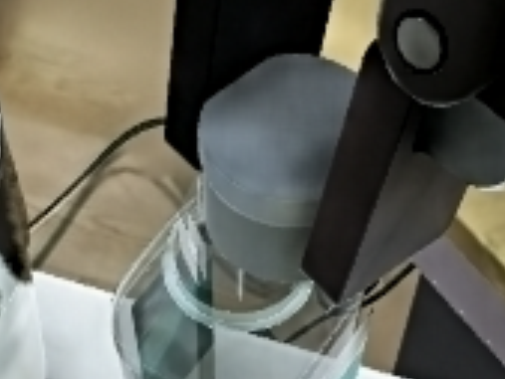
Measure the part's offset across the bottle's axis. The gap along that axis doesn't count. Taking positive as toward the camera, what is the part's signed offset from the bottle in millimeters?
+4.3 mm
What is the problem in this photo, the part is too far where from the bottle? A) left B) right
B
